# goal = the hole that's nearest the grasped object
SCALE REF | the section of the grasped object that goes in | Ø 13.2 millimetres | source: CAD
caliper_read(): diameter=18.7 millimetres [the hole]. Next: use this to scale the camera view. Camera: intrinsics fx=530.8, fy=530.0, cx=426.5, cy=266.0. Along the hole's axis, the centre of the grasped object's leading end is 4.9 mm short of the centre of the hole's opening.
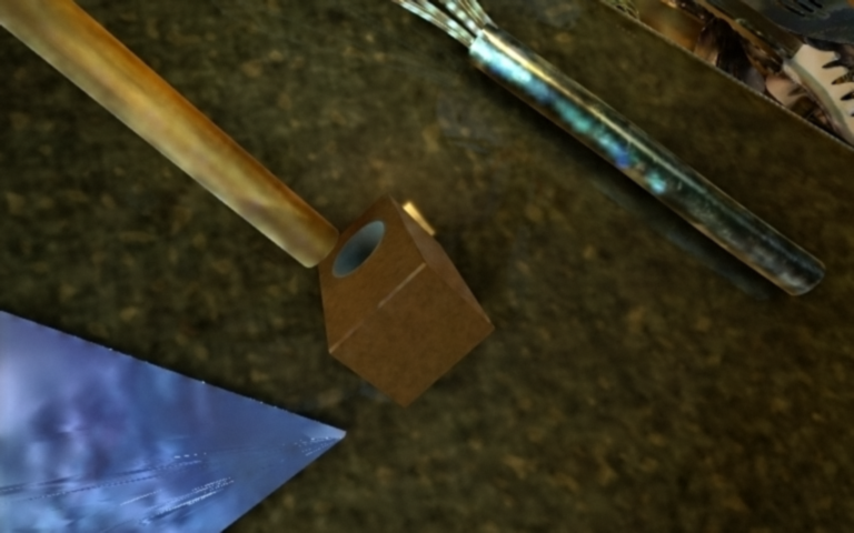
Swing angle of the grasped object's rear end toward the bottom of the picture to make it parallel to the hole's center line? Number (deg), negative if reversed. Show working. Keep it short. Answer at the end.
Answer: Leading end at (325, 250)
50 mm back along its center line: (161, 115)
If it were straight, that would be at (162, 114)
The difference has a component of 2.1 px toward the bottom of the picture
At about 4.47 px/mm, that's 2.1 / 4.47 = 0.5 mm
Its rear end leans asin(0.5 / 50) = 1° that way, so its leading end points toward the top of the picture
So: -1
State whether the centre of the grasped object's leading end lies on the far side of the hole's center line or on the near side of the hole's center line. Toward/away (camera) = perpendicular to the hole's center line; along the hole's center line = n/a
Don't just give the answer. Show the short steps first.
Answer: Leading end at (325, 250), hole at (358, 247)
Gap along the axis ≈ 4.9 mm
Pushed straight in, it lands at (338, 262)
Its miss has a component of 6.0 px to the far side
Scale that way ≈ 1.32 px/mm
Offset = 6.0 / 1.32 = 4.5 mm
So: Far side
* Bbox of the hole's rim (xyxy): [333, 221, 383, 275]
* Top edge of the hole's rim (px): (381, 221)
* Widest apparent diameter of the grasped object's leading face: 49 px
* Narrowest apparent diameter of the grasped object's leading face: 17 px
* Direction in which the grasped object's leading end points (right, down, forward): [0.64, 0.59, 0.49]
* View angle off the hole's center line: 69 degrees
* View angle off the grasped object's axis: 70 degrees
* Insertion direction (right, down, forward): [0.64, 0.61, 0.47]
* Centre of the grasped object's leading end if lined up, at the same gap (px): (345, 236)
